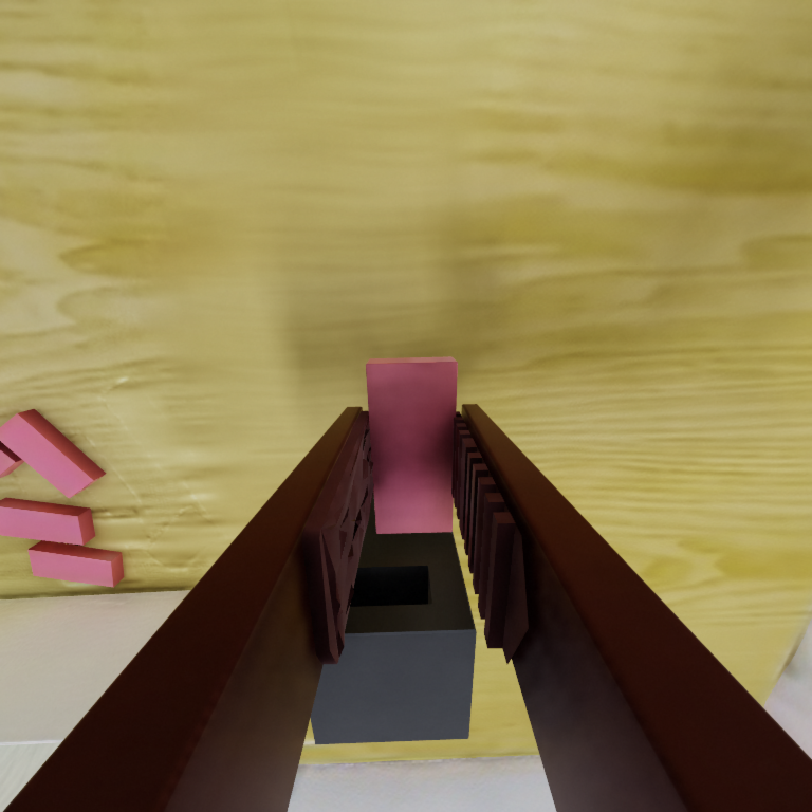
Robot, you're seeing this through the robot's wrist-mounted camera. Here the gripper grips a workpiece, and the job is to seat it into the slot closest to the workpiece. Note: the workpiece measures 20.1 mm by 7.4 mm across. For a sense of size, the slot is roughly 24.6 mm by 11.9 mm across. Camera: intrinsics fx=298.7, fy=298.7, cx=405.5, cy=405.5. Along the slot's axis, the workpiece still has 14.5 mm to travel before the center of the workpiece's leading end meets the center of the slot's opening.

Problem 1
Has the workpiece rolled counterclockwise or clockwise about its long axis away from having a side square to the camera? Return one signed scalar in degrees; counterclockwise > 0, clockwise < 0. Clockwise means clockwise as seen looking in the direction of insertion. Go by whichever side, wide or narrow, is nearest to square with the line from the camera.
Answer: 2

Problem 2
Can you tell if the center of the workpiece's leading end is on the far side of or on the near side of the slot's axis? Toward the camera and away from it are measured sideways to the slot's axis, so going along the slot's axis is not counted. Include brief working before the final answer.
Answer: Leading end at [413, 523], slot at [384, 584]
Gap along the axis ≈ 14.5 mm
Pushed straight in, it lands at [414, 565]
Its miss has a component of 17.6 px to the far side
Scale that way ≈ 3.01 px/mm
Offset = 17.6 / 3.01 = 5.8 mm
Answer: Far side

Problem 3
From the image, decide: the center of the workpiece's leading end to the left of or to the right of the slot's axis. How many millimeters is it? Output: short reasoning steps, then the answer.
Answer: Leading end at [413, 523], slot at [384, 584]
Gap along the axis ≈ 14.5 mm
Pushed straight in, it lands at [414, 565]
Its miss has a component of 30.3 px right
Scale that way ≈ 3.57 px/mm
Offset = 30.3 / 3.57 = 8.5 mm
Answer: 8.5 mm right
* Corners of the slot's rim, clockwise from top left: [343, 568], [428, 565], [432, 604], [334, 607]
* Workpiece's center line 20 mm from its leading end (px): [412, 458]
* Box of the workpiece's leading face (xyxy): [376, 514, 452, 534]
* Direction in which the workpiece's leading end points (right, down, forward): [0.02, 0.95, 0.31]
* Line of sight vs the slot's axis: 41 deg
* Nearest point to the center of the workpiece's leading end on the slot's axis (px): [382, 541]
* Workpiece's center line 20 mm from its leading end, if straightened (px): [412, 458]
